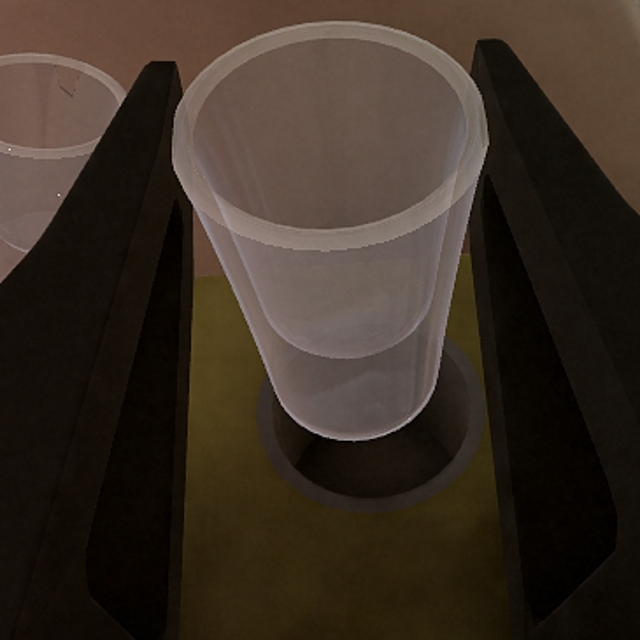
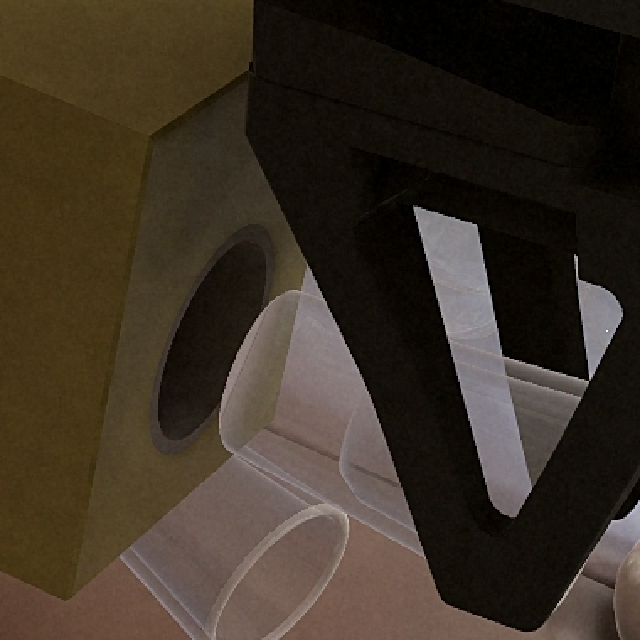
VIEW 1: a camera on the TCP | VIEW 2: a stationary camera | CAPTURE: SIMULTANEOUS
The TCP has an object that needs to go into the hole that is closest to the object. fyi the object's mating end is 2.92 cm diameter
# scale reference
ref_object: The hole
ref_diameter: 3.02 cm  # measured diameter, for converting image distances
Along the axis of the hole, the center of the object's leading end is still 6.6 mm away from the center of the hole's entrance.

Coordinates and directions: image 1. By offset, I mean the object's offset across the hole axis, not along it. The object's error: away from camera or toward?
Away from the camera.
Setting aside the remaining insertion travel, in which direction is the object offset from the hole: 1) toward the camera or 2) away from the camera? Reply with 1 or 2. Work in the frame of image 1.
2
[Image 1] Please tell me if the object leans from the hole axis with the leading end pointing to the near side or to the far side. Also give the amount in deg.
near side, 0.4 degrees
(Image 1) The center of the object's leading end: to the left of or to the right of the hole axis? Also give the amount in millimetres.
left, 2.0 mm
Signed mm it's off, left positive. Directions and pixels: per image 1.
2.0 mm
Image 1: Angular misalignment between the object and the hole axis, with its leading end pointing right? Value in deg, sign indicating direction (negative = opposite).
1.1
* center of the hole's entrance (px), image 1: (371, 405)
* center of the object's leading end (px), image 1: (355, 369)
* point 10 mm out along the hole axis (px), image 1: (370, 371)
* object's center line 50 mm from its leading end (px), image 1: (330, 125)
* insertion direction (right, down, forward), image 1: [-0.02, 0.58, 0.81]
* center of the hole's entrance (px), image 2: (213, 340)
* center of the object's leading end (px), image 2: (257, 368)
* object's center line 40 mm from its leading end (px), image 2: (515, 478)
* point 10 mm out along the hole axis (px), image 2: (275, 367)
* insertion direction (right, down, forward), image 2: [-0.88, -0.38, 0.27]
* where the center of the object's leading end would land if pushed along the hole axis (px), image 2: (216, 350)
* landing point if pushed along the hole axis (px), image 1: (357, 392)
